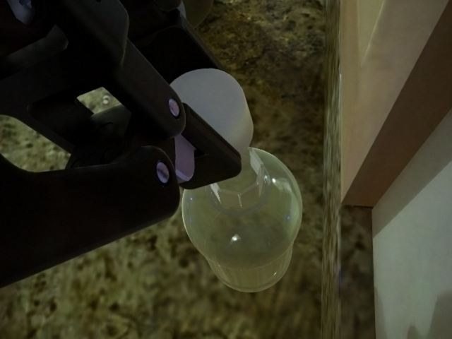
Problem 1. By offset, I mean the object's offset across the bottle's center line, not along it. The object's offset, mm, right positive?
-5 mm
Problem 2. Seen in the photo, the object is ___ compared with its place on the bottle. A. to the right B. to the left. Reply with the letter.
B
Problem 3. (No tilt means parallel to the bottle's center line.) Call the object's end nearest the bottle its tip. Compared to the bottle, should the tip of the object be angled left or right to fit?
Left.
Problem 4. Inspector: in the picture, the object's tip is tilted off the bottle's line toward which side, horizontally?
Right
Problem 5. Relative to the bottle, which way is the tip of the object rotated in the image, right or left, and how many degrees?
Right, 5 degrees
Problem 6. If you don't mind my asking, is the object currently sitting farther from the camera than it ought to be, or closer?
farther
